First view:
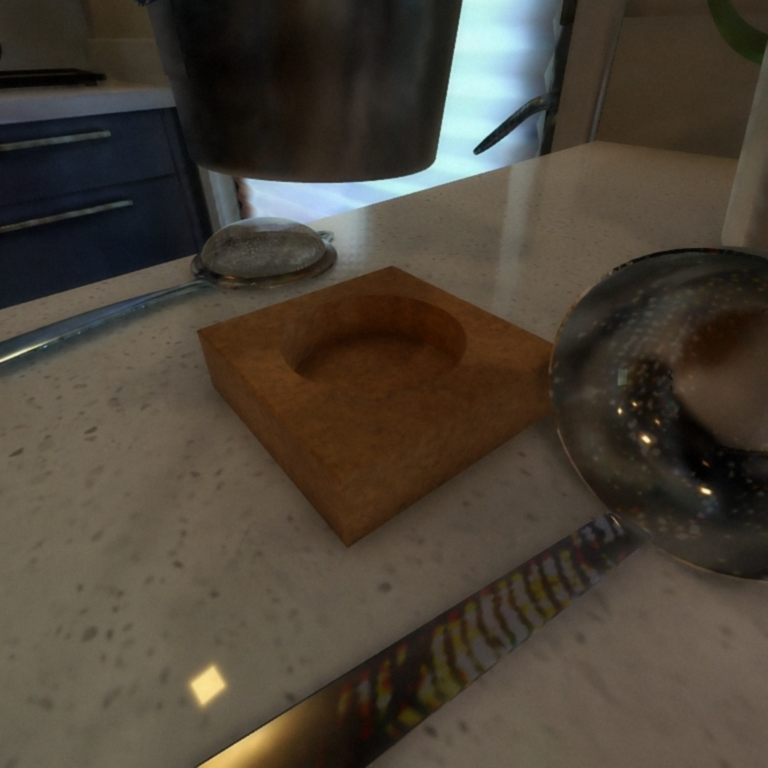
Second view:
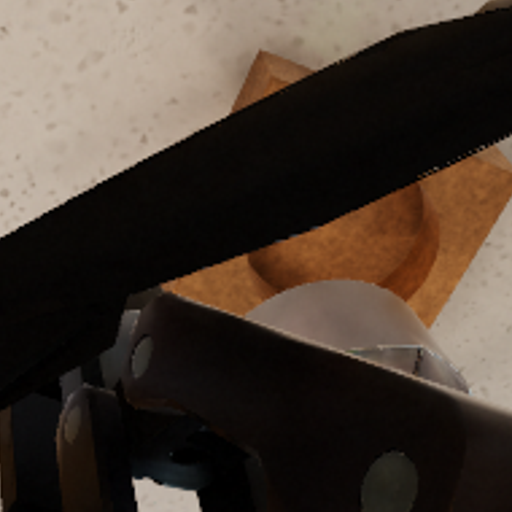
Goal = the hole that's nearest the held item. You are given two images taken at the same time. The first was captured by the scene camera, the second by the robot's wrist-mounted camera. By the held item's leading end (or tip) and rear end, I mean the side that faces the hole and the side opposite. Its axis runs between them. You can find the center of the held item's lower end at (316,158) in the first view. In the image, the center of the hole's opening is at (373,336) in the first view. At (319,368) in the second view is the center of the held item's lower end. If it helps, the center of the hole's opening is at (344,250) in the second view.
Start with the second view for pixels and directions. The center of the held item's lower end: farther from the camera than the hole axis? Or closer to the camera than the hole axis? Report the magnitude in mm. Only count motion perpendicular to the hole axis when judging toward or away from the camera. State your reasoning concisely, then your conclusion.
The second view: leading end at (319,368), hole at (344,250)
The first view: leading end at (316,158), hole at (373,336)
Let g be the gap along the axis, d the offset away from the second view's camera, and s the offset to the right in the second view
s ≈ -16.7 mm
In the second view it looks 22.8 mm out along the axis: 0.56 g + 0.83 d + 0.05 s = 22.8
In the first view it looks 38.4 mm out along the axis: 0.86 g - 0.09 d + 0.51 s = 38.4
Solving: g = 53.7 mm, d = -7.8 mm
So: 7.8 mm closer

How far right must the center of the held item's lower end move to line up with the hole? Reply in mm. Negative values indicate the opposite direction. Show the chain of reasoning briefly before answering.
Leading end at (319,368), hole at (344,250)
Gap along the axis ≈ 53.9 mm
Pushed straight in, it lands at (280,248)
Its miss has a component of 59.1 px left
Scale that way ≈ 3.54 px/mm
Offset = 59.1 / 3.54 = 16.7 mm
So: 16.7

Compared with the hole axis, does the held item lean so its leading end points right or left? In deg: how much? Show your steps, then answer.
Leading end at (319,368)
10 mm back along its center line: (330,397)
If it were straight, that would be at (328,396)
The difference has a component of 2.0 px right
At about 4.5 px/mm, that's 2.0 / 4.5 = 0.4 mm
Its rear end leans asin(0.4 / 10) = 2° that way, so its leading end points left
So: 2 degrees left

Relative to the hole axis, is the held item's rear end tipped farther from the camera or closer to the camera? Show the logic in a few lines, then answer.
If it were straight, the held item would be seen about 41° from end-on
It's seen about 43° from end-on
Its rear end leans 43 - 41 = 2° farther from the camera, so its leading end points closer to the camera
So: farther
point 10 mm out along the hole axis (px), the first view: (372,307)
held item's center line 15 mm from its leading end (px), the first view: (312,74)
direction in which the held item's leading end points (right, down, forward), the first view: [-0.03, 0.82, 0.57]
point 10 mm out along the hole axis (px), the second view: (352,268)
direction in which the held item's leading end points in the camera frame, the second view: [-0.23, -0.58, 0.78]
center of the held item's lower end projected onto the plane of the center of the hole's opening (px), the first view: (335,364)

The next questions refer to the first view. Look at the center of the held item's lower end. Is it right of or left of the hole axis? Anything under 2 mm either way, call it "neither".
left
